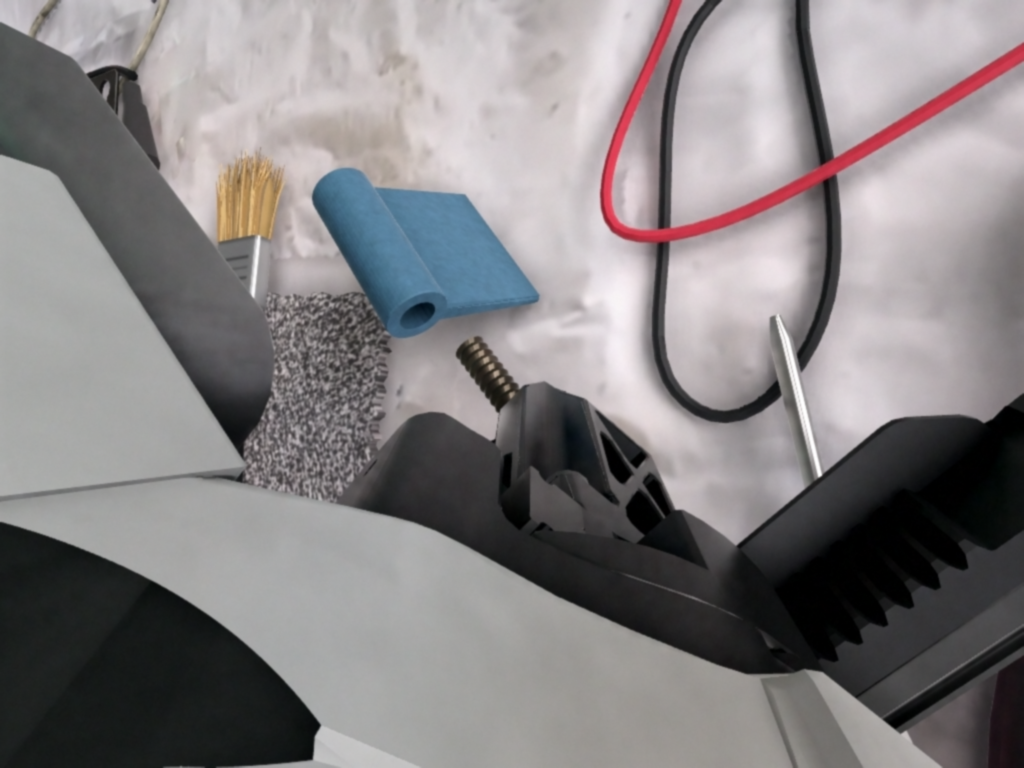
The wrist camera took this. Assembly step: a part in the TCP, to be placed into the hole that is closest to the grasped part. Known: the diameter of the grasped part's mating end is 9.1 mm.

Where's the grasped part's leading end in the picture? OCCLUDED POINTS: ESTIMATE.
(469, 348)
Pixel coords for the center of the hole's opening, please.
(417, 315)
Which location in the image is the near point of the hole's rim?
(411, 306)
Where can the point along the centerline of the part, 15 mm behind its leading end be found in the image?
(501, 390)
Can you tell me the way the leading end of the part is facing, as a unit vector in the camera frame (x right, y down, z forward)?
[-0.55, -0.72, 0.43]
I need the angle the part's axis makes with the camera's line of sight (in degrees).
59.0 degrees
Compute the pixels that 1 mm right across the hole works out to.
3.9
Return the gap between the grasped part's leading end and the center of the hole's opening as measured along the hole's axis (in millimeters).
14 mm
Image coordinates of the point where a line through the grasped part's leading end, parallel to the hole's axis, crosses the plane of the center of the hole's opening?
(444, 309)
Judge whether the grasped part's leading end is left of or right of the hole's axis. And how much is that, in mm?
right, 7 mm
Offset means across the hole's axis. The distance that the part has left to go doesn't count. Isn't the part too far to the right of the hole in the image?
Yes
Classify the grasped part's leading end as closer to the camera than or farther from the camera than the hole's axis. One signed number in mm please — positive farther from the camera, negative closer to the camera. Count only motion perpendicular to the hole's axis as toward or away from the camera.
4
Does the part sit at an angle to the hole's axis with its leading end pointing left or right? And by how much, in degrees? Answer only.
left, 3.4 degrees
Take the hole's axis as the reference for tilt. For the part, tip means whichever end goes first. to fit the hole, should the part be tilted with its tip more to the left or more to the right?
right
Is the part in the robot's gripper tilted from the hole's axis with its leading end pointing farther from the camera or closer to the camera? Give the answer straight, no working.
farther
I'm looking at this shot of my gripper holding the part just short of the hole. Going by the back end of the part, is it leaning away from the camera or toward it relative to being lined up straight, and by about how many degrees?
Toward the camera, 4.8°
